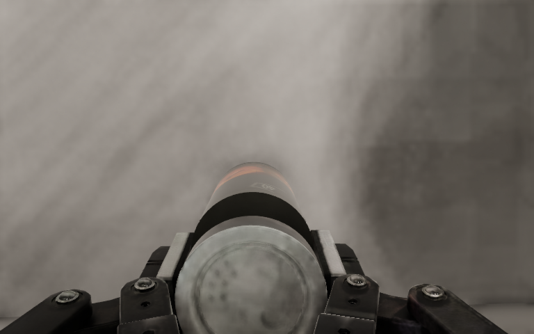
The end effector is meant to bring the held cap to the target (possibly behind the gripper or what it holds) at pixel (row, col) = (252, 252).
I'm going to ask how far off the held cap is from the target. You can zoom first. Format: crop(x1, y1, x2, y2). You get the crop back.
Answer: crop(140, 124, 350, 334)
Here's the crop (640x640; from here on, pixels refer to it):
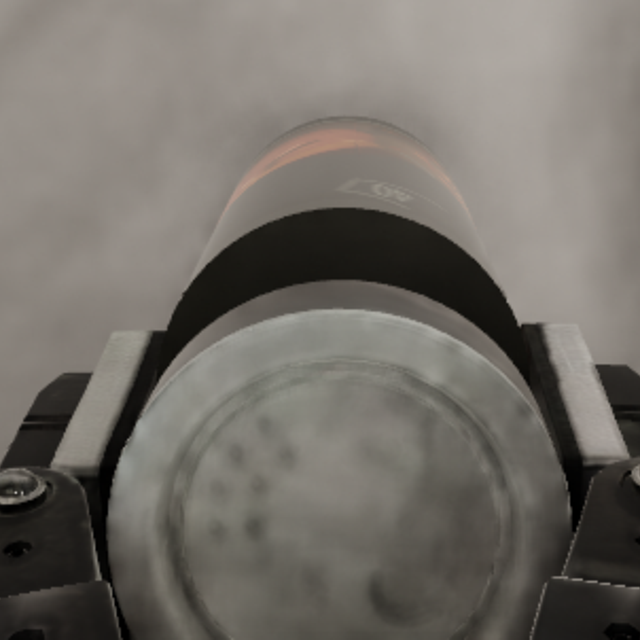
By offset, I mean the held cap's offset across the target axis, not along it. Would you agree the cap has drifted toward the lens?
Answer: No
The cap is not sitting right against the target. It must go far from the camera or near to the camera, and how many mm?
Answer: Near to the camera, by 3.4 mm.
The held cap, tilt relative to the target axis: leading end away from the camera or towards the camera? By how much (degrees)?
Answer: Away, 1°
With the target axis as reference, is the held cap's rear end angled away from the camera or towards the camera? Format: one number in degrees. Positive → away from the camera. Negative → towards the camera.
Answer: -1
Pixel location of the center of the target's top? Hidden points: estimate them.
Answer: (343, 391)
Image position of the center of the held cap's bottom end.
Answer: (342, 487)
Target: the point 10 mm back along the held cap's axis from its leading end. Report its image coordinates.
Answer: (340, 528)
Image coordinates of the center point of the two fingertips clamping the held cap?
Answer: (348, 393)
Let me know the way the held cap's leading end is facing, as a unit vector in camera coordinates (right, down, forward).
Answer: [-0.01, -0.12, 0.99]
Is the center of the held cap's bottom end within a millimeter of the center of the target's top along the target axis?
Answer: No
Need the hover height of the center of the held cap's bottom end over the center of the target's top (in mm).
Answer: 18.5 mm
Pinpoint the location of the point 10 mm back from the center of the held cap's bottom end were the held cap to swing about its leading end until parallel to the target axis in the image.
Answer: (341, 530)
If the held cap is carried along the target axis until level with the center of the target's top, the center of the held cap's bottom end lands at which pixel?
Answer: (344, 421)
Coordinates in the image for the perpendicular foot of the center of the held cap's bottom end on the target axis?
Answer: (342, 452)
